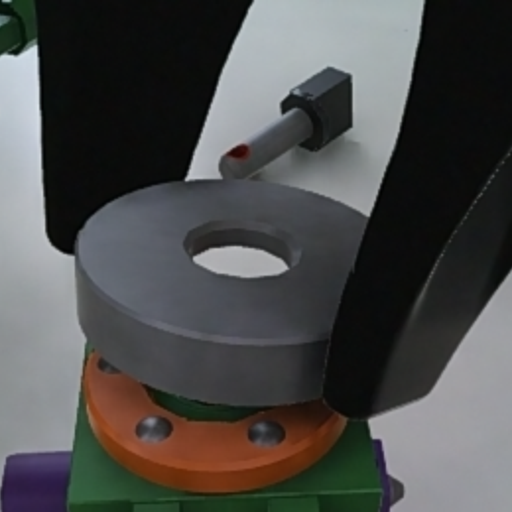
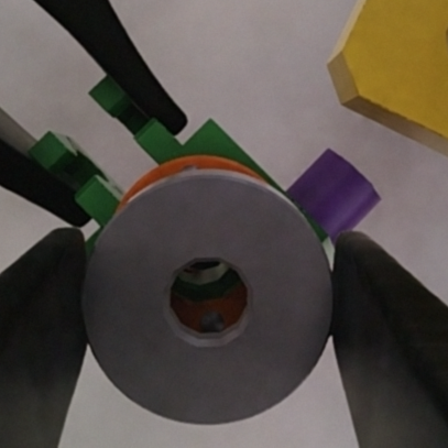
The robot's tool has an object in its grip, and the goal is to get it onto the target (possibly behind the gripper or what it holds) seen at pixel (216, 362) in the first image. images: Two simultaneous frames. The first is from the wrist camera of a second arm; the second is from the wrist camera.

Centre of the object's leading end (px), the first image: (236, 309)
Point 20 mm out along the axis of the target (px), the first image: (211, 248)
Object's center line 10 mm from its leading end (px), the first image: (242, 249)
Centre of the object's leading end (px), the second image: (209, 284)
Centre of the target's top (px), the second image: (201, 249)
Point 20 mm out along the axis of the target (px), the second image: (198, 261)
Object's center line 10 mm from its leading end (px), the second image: (208, 301)
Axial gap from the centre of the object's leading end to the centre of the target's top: 5 mm
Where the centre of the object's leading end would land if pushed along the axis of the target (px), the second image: (209, 280)
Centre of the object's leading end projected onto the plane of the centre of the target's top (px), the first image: (237, 335)

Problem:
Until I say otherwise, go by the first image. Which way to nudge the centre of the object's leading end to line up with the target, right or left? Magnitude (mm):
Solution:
Left, 3 mm

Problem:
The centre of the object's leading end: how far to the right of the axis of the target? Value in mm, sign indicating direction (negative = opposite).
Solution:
3

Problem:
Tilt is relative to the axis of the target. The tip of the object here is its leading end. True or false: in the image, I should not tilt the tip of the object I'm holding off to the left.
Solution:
True

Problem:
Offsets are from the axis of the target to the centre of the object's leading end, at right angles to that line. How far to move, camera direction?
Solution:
6 mm toward the camera.

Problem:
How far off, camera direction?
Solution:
6 mm too far from the camera.

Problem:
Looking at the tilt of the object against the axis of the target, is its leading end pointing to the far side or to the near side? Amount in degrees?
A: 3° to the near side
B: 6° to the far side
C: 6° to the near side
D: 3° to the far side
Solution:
C

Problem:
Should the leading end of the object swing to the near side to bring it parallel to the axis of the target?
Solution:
No

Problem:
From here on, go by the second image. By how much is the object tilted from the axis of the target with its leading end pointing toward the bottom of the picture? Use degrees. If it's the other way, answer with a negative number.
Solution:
-8

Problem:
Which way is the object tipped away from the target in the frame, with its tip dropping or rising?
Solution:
rising

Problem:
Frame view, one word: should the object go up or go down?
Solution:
up

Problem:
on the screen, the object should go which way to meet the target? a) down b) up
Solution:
b
